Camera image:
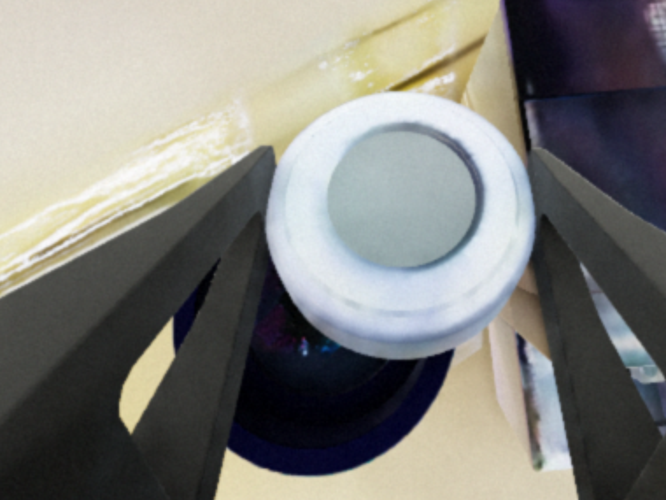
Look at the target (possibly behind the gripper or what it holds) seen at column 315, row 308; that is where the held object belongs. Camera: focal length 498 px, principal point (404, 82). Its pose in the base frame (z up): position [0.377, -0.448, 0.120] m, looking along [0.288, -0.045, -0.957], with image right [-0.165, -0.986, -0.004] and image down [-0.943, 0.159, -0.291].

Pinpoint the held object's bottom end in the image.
(400, 221)
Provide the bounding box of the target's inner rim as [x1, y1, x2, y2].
[194, 186, 434, 448]
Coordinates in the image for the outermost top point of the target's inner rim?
(321, 185)
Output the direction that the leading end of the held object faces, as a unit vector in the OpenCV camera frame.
[-0.01, 0.65, 0.76]
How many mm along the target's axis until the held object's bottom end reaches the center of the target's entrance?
Can't tell exactly when looking along the axis: probably 10 to 26 mm. A look from the side would help.
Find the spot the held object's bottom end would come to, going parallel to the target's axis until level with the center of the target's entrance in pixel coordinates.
(401, 222)
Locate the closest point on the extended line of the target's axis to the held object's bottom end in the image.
(304, 316)
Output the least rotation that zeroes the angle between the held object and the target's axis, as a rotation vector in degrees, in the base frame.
[-5, -23, 0]
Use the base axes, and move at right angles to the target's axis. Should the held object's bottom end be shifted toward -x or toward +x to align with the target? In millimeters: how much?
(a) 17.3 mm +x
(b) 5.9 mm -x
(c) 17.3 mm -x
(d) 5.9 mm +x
c
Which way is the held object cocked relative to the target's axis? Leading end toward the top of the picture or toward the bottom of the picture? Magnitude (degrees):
down, 23 degrees
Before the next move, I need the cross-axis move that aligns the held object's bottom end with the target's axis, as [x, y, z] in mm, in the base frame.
[-17.3, 25.4, 0.0]
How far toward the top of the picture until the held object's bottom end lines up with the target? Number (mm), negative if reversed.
-21.3
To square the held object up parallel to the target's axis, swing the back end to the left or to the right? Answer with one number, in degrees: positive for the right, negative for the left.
-1
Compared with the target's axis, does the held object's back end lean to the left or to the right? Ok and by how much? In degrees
right, 1 degree
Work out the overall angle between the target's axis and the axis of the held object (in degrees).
23 degrees
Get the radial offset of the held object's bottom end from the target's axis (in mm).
30.7 mm
